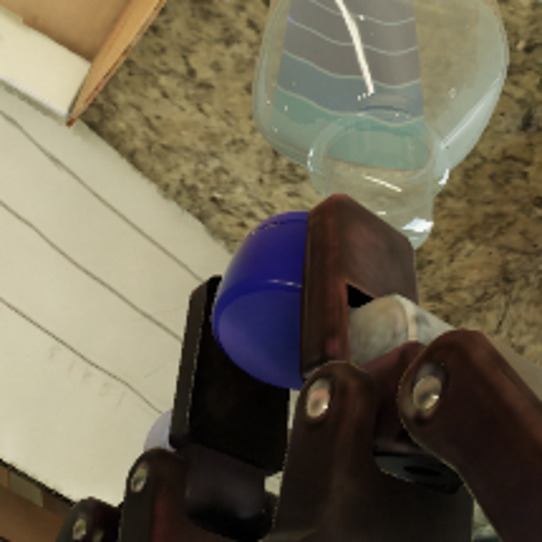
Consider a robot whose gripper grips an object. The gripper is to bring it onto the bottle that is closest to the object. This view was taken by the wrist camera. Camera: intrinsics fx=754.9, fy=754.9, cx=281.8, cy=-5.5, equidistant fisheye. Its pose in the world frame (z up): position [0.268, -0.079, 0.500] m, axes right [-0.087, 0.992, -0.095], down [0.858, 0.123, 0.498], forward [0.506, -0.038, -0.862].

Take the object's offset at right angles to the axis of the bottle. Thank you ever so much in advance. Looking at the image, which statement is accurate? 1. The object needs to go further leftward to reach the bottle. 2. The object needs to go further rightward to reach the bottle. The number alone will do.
2
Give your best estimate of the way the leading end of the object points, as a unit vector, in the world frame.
[0.15, 0.14, -0.98]
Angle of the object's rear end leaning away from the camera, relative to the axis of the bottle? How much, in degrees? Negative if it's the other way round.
-9.6
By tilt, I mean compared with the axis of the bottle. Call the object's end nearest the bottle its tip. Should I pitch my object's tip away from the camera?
No.
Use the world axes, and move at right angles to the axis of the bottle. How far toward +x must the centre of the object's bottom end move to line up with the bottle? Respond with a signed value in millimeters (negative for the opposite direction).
1.6
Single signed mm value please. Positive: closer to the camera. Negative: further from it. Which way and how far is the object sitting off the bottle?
3.1
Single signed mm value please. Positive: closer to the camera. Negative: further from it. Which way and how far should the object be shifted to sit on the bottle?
-3.1
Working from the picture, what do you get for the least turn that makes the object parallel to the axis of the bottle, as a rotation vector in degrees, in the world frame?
[-8, 9, 0]
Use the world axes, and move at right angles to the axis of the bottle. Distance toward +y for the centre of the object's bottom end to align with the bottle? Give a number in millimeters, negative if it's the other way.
13.7
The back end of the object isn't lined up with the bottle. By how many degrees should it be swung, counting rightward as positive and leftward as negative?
+7.0°
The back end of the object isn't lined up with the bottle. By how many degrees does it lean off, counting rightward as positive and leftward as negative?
-7.0°
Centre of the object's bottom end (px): (311, 265)
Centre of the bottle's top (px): (378, 225)
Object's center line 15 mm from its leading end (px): (295, 317)
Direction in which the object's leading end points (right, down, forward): [0.22, -0.34, 0.91]
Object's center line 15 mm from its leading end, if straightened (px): (306, 326)
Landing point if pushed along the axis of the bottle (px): (316, 213)
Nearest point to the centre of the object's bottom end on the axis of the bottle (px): (378, 277)
